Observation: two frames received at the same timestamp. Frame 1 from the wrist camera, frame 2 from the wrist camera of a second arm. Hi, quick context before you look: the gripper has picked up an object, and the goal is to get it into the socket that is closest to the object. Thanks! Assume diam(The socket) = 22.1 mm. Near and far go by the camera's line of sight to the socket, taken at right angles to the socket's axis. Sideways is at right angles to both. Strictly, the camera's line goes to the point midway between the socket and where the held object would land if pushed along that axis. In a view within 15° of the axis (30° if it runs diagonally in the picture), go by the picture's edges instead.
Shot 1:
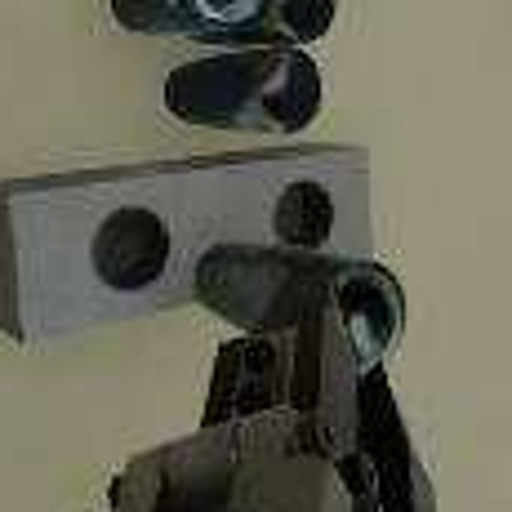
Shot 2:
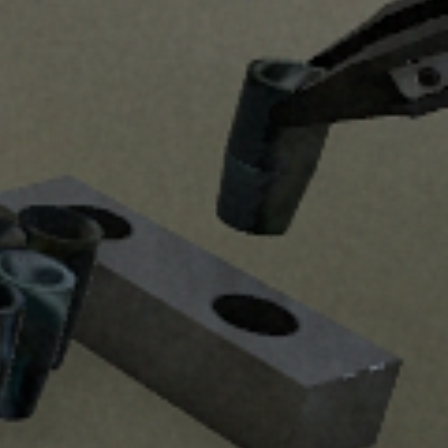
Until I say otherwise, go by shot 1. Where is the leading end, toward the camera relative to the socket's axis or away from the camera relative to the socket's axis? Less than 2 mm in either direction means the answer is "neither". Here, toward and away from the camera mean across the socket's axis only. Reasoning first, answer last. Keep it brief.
Shot 1: leading end at [226, 277], socket at [132, 249]
Shot 2: leading end at [251, 220], socket at [254, 314]
Let g be the gap along the axis, d the offset away from shot 1's camera, and s the offset downward in shot 1
s ≈ 0.2 mm
In shot 1 it looks 24.4 mm out along the axis: 0.46 g + 0.89 d = 24.4
In shot 2 it looks 28.7 mm out along the axis: 0.87 g + 0.42 d + 0.28 s = 28.7
Solving: g = 26.2 mm, d = 13.9 mm
Answer: Away

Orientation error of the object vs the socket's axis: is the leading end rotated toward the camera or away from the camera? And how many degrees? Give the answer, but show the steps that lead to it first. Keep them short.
If it were straight, the object would be seen about 34° from end-on
It's seen about 33° from end-on
Its back end leans 34 - 33 = 1° toward the camera, so its leading end points away from the camera
Answer: 1 deg away
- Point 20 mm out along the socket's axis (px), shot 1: [168, 259]
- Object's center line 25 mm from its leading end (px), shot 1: [284, 295]
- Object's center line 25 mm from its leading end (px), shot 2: [272, 152]
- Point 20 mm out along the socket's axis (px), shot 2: [270, 261]
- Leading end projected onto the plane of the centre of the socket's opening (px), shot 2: [231, 289]
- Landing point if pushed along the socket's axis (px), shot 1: [175, 262]
